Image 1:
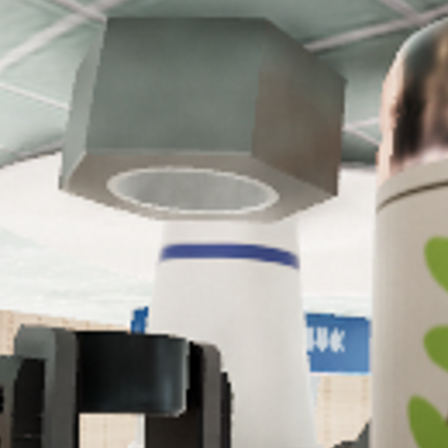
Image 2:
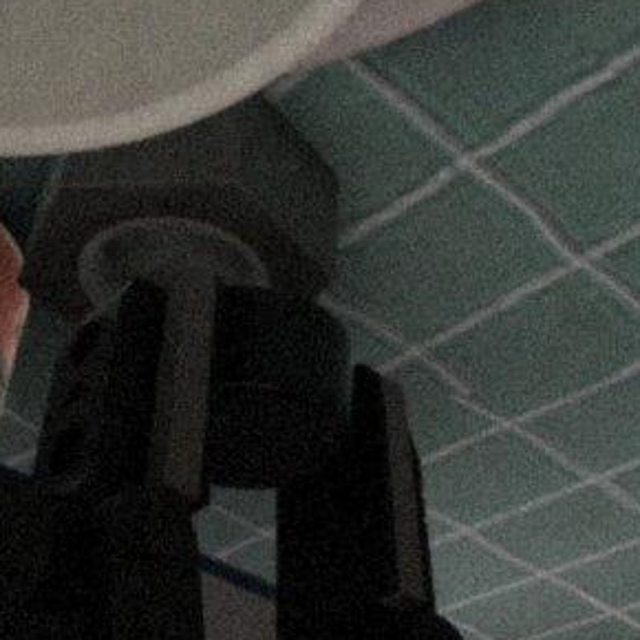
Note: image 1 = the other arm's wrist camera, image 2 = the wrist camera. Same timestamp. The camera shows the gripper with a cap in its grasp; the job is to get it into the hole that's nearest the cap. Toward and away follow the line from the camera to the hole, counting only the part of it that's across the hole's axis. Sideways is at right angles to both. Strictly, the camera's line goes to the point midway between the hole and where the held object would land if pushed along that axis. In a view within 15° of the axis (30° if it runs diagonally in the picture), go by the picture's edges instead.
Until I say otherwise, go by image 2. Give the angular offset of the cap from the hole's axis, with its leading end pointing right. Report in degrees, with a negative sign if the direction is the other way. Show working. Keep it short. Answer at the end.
Leading end at (252, 347)
10 mm back along its center line: (247, 403)
If it were straight, that would be at (247, 403)
The difference has a component of 0.4 px left
At about 6.85 px/mm, that's 0.4 / 6.85 = 0.1 mm
Its back end leans asin(0.1 / 10) = 1° that way, so its leading end points right
Answer: 1
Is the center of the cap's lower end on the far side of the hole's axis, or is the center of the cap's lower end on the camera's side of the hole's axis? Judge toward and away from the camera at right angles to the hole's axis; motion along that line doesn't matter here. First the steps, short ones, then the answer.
Image 2: leading end at (252, 347), hole at (174, 282)
Image 1: leading end at (120, 336), hole at (192, 193)
Let g be the gap along the axis, d the offset away from image 2's camera, and s the offset to the right in image 2
s ≈ 14.2 mm
In image 2 it looks 8.2 mm out along the axis: 0.78 g + 0.62 d - 0.03 s = 8.2
In image 1 it looks 31.5 mm out along the axis: 0.97 g - 0.25 d = 31.5
Solving: g = 27.2 mm, d = -20.3 mm
Answer: Camera's side
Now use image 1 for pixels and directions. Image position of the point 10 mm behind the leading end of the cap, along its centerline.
(119, 382)
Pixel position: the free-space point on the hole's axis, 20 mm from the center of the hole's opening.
(185, 294)
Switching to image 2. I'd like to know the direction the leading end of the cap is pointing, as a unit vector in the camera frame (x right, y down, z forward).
[0.05, -0.74, 0.67]
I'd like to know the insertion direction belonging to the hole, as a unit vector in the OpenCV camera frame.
[0.04, -0.74, 0.67]
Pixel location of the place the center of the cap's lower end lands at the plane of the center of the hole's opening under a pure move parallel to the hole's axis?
(263, 215)
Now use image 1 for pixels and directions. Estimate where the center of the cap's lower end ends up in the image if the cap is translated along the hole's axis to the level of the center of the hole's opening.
(128, 211)
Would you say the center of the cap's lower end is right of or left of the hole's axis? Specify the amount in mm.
13.4 mm left
